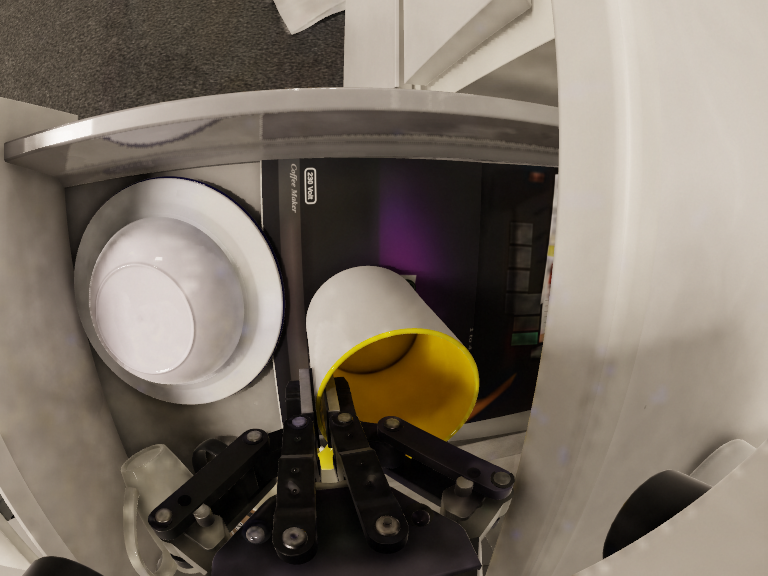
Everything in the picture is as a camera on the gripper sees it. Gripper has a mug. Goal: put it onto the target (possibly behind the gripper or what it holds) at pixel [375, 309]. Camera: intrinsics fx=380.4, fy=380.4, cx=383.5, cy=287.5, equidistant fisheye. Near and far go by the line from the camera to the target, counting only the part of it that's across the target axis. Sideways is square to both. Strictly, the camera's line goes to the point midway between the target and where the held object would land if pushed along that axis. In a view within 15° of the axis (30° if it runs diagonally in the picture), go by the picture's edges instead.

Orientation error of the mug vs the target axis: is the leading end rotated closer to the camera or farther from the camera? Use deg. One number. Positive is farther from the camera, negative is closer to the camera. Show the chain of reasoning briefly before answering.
If it were straight, the mug would be seen about 22° from end-on
It's seen about 27° from end-on
Its tail end leans 27 - 22 = 5° farther from the camera, so its leading end points closer to the camera
Answer: -5

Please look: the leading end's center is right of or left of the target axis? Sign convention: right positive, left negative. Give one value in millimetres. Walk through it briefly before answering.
Leading end at (364, 320), target at (375, 309)
Gap along the axis ≈ 6.1 mm
Pushed straight on, it lands at (362, 317)
Its miss has a component of 15.1 px left
Scale that way ≈ 1.42 px/mm
Offset = 15.1 / 1.42 = 10.6 mm
Answer: -10.6
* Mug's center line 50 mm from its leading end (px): (380, 357)
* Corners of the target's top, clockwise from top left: (259, 159), (482, 161), (464, 419), (282, 437)
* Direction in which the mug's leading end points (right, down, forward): [-0.23, -0.35, 0.91]
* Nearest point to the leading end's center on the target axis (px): (377, 312)
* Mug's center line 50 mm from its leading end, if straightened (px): (376, 350)
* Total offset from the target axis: 10.7 mm
